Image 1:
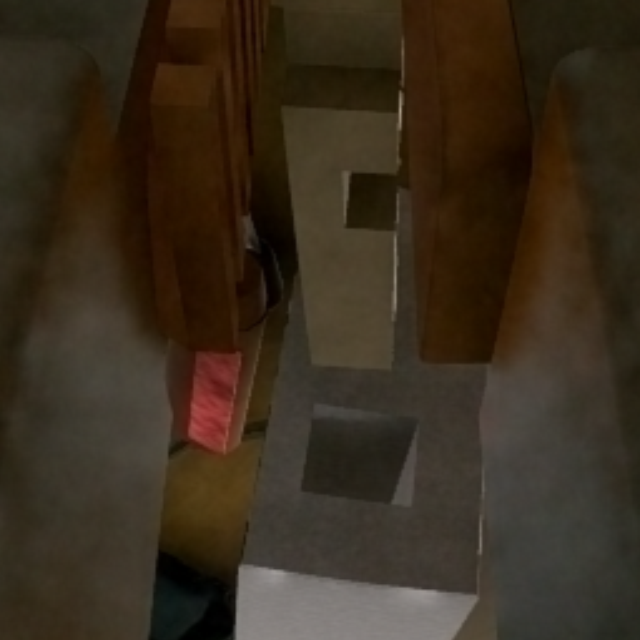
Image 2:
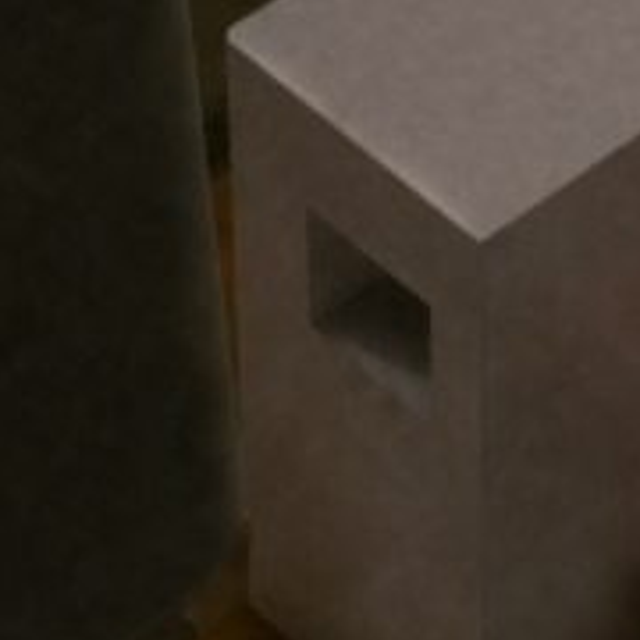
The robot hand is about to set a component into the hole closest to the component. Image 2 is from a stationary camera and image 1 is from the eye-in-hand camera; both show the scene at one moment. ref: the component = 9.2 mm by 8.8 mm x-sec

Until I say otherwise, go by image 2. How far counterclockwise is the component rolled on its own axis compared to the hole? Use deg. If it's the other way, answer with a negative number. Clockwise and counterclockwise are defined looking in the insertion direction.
2
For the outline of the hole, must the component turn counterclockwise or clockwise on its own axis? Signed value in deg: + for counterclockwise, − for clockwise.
-2
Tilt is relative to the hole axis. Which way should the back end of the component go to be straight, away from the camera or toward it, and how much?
Away from the camera, 11 degrees.
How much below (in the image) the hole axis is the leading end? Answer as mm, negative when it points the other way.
6.2
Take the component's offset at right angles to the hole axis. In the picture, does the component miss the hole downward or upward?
It misses downward in the picture.
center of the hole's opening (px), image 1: (361, 454)
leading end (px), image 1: (354, 334)
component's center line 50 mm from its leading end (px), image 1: (344, 71)
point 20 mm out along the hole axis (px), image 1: (380, 378)
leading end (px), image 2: (204, 528)
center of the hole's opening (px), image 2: (369, 315)
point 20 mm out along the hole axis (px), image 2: (170, 450)
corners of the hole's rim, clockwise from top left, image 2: (306, 205), (430, 306), (431, 425), (309, 324)
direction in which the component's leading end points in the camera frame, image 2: [0.66, -0.46, 0.60]
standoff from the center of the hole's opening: 20.1 mm
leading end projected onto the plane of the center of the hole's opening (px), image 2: (402, 391)
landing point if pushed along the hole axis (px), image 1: (338, 413)
